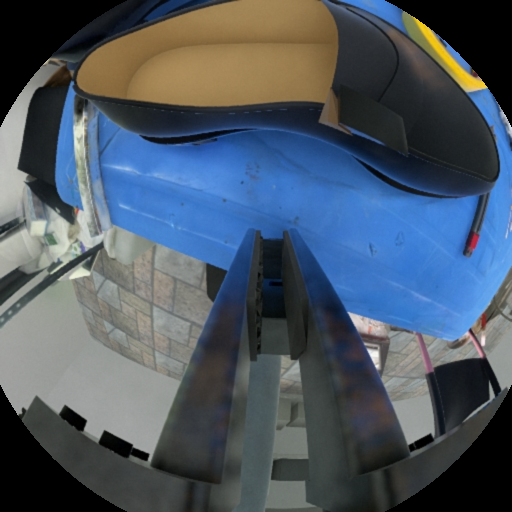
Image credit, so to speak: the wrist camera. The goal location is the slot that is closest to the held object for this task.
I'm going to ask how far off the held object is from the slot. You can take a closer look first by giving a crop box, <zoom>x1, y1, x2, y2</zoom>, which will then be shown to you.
<zoom>230, 210, 330, 310</zoom>
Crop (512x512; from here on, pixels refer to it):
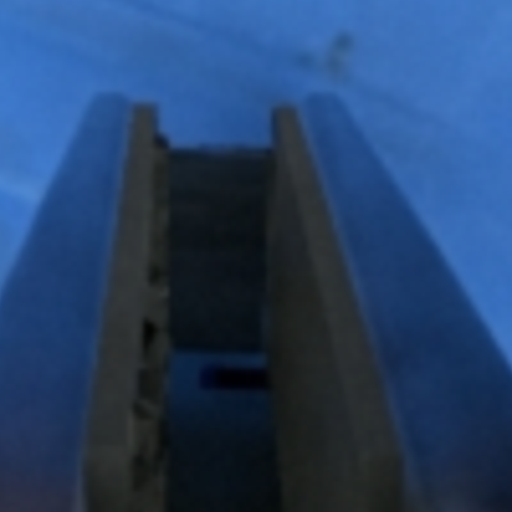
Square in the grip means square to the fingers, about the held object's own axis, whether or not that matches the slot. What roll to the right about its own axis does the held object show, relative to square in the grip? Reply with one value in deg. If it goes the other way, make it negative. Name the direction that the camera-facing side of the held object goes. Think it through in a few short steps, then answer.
Across its leading end, its midline runs from (160, 350) to (269, 355)
Square in the fingers, that would run from (159, 352) to (268, 353)
So it's rolled about 4° to the left
=> -4
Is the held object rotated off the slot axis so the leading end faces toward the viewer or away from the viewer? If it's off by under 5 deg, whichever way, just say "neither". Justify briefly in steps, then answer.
If it were straight, the held object would be seen about 57° from end-on
It's seen about 57° from end-on
Its rear end leans 57 - 57 = 0°
=> neither
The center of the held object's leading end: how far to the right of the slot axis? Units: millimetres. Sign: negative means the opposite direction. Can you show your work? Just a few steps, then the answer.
Leading end at (214, 353), slot at (274, 379)
Gap along the axis ≈ 2.9 mm
Pushed straight in, it lands at (213, 378)
Its miss has a component of 60.2 px to the left
Scale that way ≈ 10.63 px/mm
Offset = 60.2 / 10.63 = 5.7 mm
=> -5.7
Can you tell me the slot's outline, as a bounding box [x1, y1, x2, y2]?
[212, 368, 333, 390]
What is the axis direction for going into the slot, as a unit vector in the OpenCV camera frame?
[0.02, 0.90, 0.44]
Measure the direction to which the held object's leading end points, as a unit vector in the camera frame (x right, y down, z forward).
[0.01, 0.90, 0.44]
